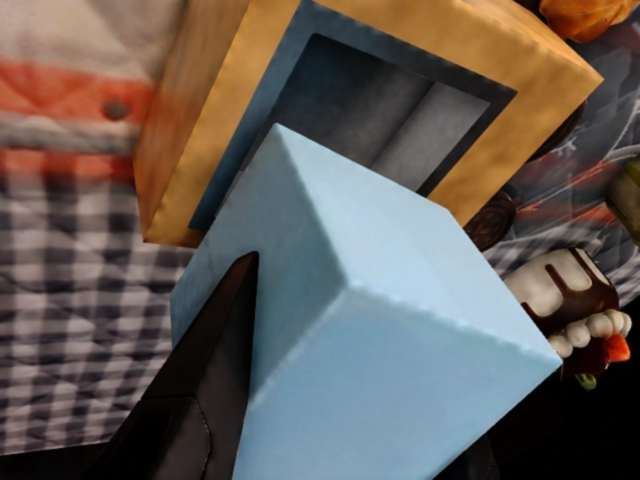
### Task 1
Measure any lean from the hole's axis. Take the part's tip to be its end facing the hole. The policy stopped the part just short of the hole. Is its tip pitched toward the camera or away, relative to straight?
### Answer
Its tip is pitched away from the camera.
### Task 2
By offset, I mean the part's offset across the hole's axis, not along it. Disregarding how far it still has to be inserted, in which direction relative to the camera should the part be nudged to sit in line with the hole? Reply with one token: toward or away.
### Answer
toward
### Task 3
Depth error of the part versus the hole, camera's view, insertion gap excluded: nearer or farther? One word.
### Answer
farther
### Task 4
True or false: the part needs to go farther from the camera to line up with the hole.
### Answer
False
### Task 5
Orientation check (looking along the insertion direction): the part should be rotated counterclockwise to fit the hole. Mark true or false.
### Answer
True
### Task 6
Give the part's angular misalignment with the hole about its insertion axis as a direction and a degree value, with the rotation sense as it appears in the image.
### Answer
clockwise 7.4 deg
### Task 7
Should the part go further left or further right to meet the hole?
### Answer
right
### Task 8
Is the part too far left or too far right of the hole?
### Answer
left
